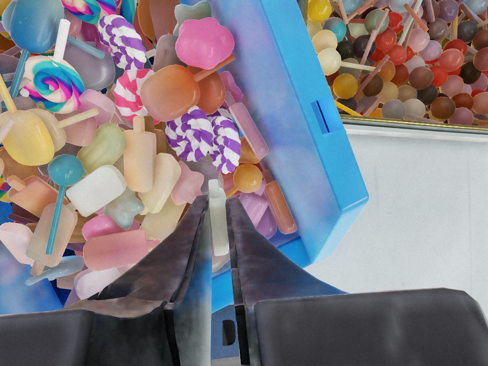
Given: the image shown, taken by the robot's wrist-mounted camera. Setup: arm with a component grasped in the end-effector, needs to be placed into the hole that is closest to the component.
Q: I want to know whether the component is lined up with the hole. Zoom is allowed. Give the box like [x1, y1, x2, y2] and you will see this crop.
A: [100, 86, 380, 366]
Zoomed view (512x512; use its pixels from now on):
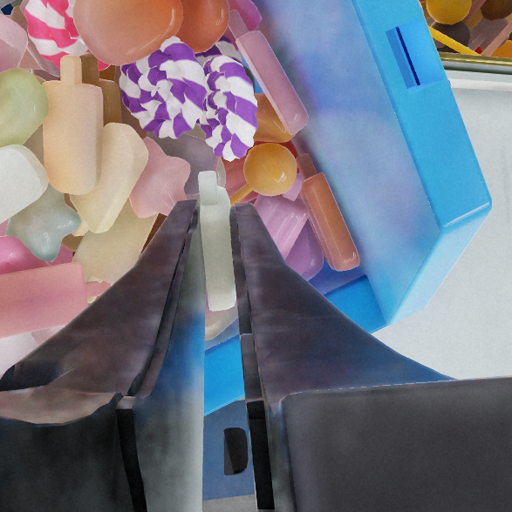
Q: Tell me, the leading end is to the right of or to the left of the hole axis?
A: right
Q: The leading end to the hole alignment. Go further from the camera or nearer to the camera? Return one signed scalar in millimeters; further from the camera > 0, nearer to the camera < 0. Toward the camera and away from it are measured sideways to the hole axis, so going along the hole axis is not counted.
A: 6
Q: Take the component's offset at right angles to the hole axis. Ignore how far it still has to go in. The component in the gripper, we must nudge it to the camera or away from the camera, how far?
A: Away from the camera, 6 mm.
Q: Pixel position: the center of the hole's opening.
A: [235, 450]
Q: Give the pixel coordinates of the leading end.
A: [222, 298]
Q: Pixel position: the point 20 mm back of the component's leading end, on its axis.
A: [216, 225]
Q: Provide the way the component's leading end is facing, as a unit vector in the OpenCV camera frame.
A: [0.04, 0.86, 0.51]
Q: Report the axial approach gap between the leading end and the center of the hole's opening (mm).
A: 60 mm
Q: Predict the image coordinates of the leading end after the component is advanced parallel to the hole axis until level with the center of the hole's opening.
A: [256, 464]
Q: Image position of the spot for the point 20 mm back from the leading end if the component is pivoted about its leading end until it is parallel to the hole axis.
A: [208, 227]
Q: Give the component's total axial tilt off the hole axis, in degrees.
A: 5 degrees
